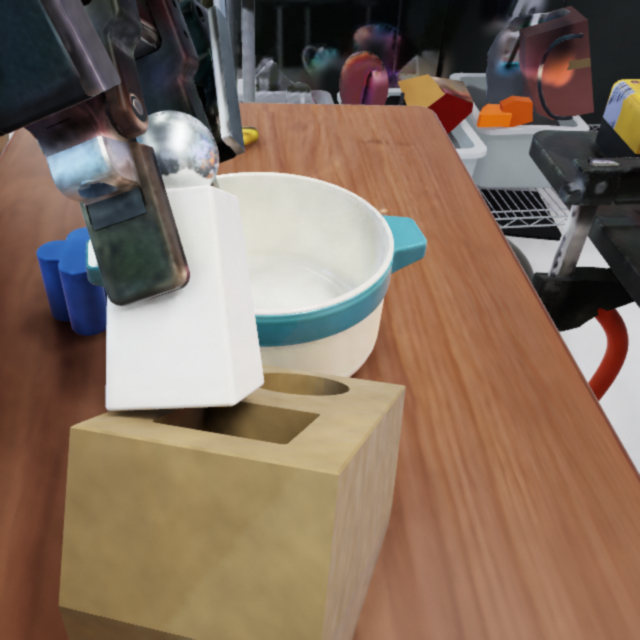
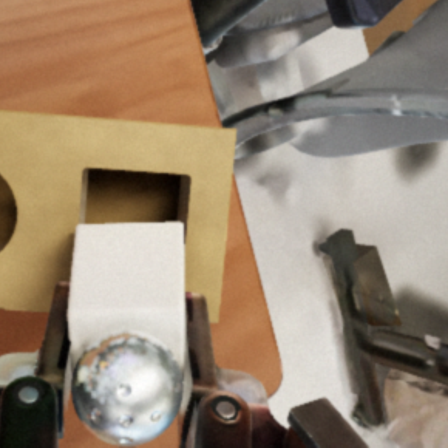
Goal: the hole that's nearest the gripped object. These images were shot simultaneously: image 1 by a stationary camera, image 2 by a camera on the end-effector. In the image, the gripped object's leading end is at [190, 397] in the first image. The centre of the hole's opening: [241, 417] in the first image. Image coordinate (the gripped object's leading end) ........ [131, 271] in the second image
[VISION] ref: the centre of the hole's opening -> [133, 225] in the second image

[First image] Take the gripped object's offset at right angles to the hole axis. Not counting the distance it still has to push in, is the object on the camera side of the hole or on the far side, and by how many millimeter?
On the far side, 5 mm.
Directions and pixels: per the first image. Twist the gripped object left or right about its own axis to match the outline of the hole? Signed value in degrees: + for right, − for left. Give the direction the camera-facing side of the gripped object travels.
-5.7
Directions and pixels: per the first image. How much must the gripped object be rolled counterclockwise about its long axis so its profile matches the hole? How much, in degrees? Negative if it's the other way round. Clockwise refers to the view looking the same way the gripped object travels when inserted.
-5.7
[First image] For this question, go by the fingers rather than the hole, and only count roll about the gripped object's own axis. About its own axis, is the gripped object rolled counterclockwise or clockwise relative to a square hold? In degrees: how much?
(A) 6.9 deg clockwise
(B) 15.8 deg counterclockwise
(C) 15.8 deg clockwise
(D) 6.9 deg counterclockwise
D
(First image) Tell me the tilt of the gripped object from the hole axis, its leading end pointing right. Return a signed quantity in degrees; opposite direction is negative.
9.1
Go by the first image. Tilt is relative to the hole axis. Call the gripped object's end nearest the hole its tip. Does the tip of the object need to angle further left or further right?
Further left
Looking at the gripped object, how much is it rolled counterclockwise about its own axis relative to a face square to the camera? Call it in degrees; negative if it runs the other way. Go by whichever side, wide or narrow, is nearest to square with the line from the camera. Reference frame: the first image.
-19.2
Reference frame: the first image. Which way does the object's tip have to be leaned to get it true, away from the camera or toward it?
Away
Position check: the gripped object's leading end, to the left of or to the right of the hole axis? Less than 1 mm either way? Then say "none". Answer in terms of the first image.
Left
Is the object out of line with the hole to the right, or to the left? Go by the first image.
left
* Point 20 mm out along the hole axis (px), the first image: [248, 347]
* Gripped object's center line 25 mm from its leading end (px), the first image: [183, 309]
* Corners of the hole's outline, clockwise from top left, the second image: [82, 166], [191, 175], [182, 281], [75, 274]
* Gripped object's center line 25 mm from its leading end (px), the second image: [130, 304]
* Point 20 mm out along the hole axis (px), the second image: [134, 235]
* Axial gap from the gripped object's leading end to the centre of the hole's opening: 3 mm
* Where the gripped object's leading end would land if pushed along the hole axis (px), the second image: [130, 269]
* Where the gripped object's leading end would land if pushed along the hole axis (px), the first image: [189, 409]
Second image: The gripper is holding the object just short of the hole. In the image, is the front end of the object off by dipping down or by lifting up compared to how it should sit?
up
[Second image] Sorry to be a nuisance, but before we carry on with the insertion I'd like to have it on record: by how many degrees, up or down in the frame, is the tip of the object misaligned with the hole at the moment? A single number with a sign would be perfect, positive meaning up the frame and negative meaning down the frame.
+9.9°
